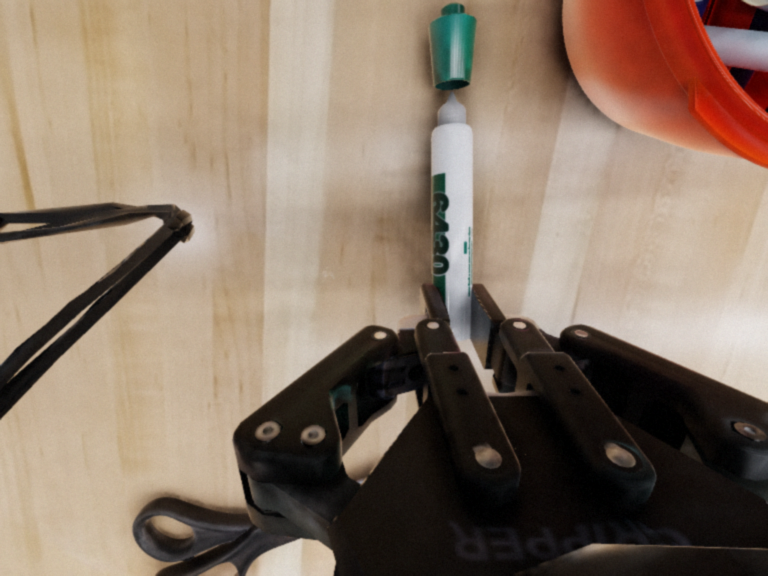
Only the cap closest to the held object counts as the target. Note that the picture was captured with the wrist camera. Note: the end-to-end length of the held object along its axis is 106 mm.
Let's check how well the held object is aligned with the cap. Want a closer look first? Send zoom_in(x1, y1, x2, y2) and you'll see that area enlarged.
zoom_in(370, 50, 510, 190)
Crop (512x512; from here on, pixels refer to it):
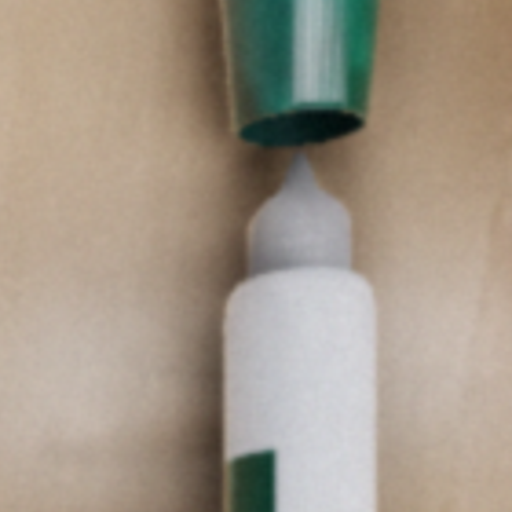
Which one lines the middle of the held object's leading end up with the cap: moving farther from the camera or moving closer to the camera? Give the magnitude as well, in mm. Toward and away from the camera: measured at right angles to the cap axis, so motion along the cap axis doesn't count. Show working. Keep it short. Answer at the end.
Leading end at (299, 154), cap at (300, 128)
Gap along the axis ≈ 2.3 mm
Pushed straight in, it lands at (299, 133)
Its miss has a component of 4.5 px farther from the camera
Scale that way ≈ 2.47 px/mm
Offset = 4.5 / 2.47 = 1.8 mm
Answer: closer, 1.8 mm
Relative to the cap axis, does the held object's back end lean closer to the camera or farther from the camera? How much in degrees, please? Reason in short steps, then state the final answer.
If it were straight, the held object would be seen about 76° from end-on
It's seen about 68° from end-on
Its back end leans 76 - 68 = 8° closer to the camera, so its leading end points farther from the camera
Answer: closer, 8°
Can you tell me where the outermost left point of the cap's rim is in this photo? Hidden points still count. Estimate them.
(238, 134)
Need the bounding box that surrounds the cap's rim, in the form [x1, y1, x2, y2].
[238, 109, 363, 146]
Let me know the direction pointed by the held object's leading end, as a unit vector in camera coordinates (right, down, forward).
[-0.02, -0.99, -0.11]
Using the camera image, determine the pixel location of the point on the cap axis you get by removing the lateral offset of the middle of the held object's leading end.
(300, 150)
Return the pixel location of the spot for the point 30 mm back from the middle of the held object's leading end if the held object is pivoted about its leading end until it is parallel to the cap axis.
(297, 427)
